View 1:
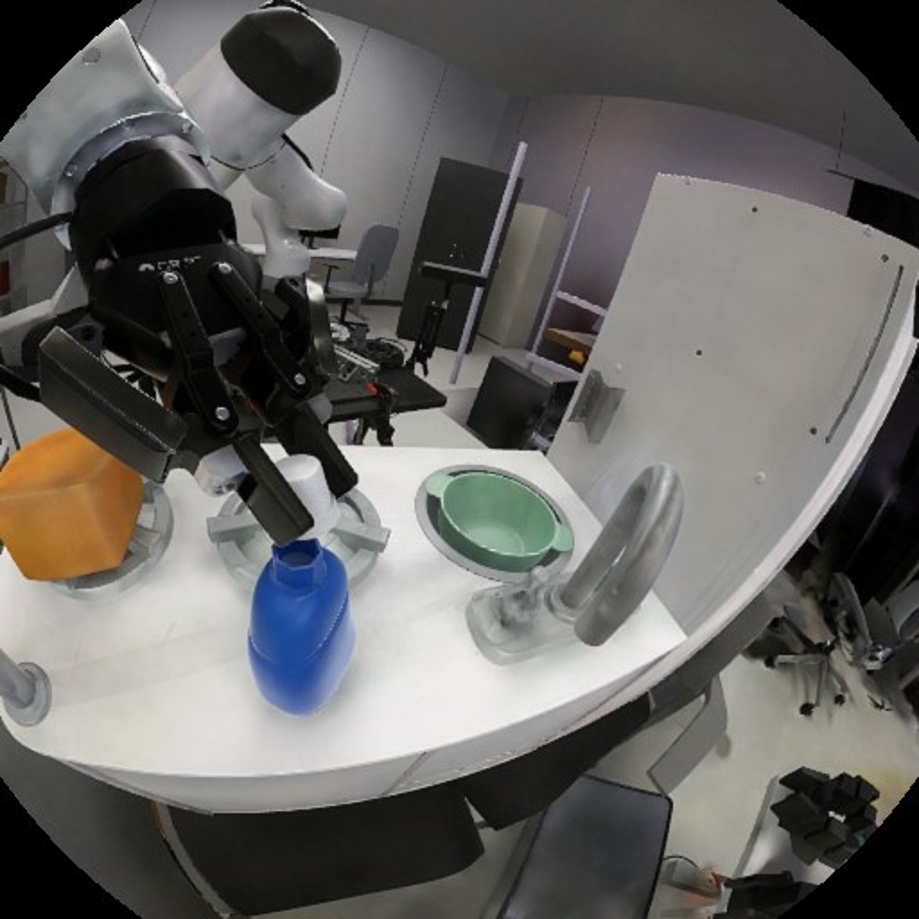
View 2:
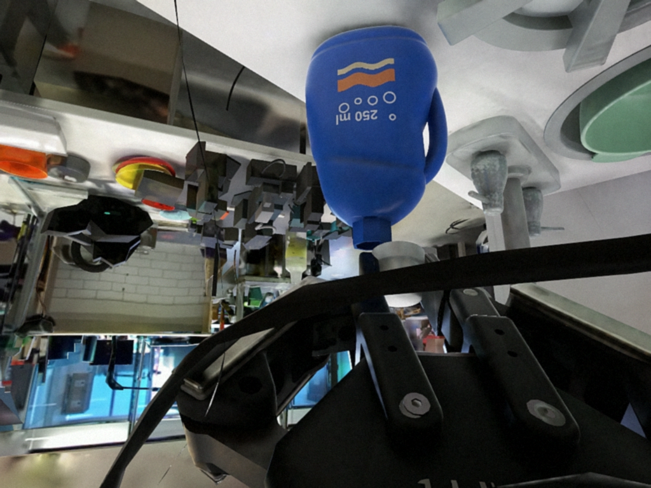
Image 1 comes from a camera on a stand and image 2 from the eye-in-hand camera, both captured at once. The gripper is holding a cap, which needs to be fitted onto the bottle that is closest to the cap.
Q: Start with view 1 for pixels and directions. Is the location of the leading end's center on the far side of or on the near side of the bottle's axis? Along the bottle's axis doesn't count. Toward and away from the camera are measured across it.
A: Far side
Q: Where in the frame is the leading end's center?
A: (307, 519)
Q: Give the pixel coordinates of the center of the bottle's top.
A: (297, 549)
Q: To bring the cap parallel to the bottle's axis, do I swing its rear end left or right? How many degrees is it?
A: 13.0° right
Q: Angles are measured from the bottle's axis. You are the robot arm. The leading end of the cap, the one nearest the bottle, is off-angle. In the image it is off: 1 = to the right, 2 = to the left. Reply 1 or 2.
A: 1
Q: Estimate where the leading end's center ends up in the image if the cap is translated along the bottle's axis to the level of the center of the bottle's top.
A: (307, 528)
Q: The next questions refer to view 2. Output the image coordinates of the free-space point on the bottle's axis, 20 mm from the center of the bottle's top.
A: (374, 286)
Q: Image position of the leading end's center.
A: (397, 253)
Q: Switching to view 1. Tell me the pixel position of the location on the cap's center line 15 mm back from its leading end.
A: (299, 486)
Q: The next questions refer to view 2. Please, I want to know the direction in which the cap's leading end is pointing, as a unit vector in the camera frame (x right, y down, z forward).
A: [0.05, -0.86, 0.50]
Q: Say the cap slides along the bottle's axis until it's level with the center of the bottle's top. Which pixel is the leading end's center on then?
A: (396, 243)
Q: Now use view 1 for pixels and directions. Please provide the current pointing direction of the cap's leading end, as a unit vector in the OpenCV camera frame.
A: [-0.01, 0.87, 0.49]
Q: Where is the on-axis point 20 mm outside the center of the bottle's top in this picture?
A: (296, 510)
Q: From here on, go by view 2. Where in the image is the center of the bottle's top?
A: (372, 245)
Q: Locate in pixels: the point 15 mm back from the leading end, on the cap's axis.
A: (399, 282)
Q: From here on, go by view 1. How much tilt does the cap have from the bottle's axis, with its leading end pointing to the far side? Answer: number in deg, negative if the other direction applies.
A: -7.9
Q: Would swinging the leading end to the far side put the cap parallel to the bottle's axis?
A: Yes
